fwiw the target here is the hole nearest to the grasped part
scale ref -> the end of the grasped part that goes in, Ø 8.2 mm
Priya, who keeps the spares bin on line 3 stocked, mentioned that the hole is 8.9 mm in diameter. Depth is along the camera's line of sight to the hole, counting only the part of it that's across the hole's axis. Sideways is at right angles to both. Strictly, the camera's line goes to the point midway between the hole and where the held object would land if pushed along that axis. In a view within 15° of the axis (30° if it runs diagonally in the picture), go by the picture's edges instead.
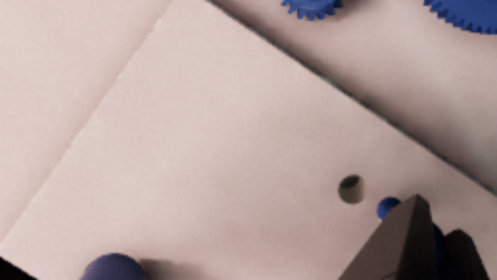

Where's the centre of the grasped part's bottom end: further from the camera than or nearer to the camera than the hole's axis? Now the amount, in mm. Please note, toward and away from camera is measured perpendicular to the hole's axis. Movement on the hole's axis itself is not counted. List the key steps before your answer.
Leading end at (389, 209), hole at (353, 189)
Gap along the axis ≈ 1.5 mm
Pushed straight in, it lands at (388, 207)
Its miss has a component of 32.5 px further from the camera
Scale that way ≈ 3.08 px/mm
Offset = 32.5 / 3.08 = 10.6 mm
Answer: 10.6 mm further
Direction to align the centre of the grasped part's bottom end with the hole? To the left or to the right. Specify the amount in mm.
6.8 mm left
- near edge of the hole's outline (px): (346, 177)
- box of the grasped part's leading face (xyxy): [376, 195, 401, 222]
